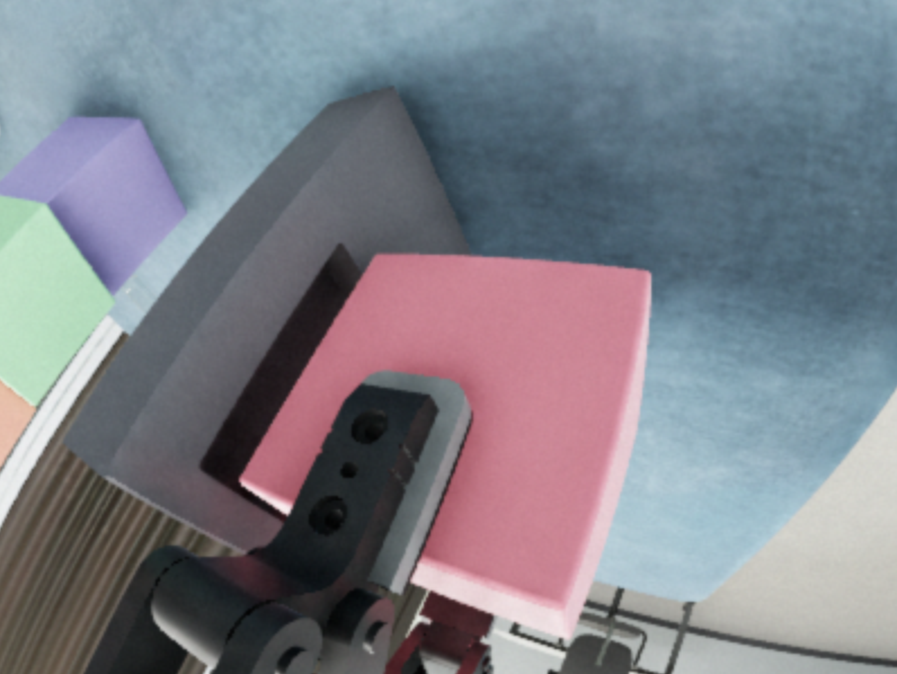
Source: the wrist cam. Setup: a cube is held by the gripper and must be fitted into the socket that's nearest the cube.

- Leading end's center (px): (368, 425)
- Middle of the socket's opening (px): (344, 416)
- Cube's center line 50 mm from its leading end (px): (534, 470)
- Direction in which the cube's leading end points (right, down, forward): [-0.82, -0.18, 0.54]
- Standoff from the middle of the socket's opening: 5 mm
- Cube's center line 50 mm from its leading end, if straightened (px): (533, 463)
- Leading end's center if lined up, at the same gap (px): (358, 420)
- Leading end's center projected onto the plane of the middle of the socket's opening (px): (353, 421)
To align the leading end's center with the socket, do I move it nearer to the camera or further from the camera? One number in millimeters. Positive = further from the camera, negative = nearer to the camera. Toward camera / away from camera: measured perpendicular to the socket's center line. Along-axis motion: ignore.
-5
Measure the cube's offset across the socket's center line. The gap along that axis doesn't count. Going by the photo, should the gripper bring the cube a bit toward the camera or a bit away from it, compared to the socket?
A bit toward the camera, 5 mm.
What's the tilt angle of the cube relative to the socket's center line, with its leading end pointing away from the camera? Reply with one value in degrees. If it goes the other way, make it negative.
-3.5
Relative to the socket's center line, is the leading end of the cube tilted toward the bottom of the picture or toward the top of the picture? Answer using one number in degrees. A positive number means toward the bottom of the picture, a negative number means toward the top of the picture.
-1.9
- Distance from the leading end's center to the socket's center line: 5 mm
